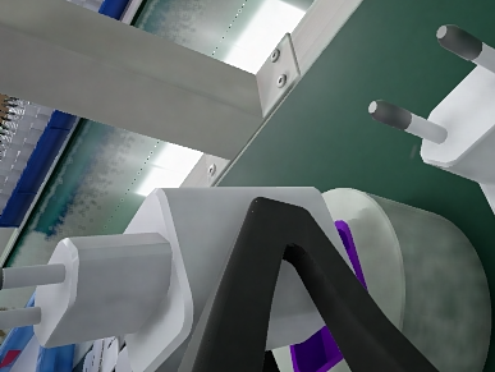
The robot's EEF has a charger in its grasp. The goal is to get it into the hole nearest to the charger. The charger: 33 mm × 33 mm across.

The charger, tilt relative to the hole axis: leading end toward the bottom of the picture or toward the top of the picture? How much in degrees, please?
Up, 14.0°
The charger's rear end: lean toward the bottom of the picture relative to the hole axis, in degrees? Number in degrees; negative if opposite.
14.0
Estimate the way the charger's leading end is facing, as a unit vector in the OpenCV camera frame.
[0.76, 0.07, 0.65]
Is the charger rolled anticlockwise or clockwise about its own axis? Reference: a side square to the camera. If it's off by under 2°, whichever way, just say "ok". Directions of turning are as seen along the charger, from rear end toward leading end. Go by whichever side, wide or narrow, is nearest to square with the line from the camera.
Anticlockwise
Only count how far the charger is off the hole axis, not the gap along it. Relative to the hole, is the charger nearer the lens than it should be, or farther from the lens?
Nearer
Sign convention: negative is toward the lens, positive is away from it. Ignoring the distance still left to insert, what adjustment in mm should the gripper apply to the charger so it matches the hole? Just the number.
16
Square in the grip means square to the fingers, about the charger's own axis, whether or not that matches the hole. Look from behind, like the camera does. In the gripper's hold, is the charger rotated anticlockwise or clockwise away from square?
It's rotated clockwise by 4.9 degrees.
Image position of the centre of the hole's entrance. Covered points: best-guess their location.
[321, 300]
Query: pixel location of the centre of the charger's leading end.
[305, 264]
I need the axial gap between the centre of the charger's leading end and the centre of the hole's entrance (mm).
18 mm
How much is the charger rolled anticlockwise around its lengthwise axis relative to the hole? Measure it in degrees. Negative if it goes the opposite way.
-4.0
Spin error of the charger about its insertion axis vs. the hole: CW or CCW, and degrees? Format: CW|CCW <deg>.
CW 4.0
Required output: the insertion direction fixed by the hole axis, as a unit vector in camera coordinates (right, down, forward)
[0.79, 0.29, 0.53]
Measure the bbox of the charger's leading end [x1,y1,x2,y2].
[258, 177, 366, 349]
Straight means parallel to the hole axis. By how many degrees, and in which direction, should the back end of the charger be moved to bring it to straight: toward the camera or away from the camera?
4.8°, away from the camera
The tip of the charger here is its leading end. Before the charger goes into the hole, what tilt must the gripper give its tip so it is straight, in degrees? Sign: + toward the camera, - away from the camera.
+4.8°
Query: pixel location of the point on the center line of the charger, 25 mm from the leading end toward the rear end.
[222, 274]
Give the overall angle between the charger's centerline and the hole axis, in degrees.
14.7°
